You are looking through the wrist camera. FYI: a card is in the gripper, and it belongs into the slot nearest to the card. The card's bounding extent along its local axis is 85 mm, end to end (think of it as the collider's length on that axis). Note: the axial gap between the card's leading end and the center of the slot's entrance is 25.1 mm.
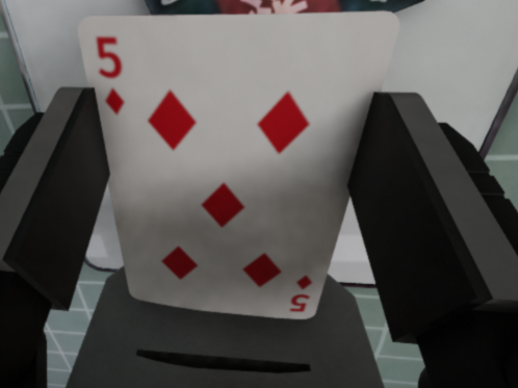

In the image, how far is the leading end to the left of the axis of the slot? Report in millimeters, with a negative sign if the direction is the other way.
-0.4

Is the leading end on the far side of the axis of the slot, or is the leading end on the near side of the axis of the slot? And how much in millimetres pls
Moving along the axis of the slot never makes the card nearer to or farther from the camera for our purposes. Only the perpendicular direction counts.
3.2 mm to the far side

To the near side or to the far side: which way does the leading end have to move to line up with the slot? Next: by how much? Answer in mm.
3.2 mm to the near side

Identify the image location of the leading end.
(218, 310)

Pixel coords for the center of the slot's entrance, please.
(219, 363)

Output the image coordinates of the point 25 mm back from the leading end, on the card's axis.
(220, 254)

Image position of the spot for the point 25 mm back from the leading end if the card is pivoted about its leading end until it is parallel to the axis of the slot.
(215, 254)
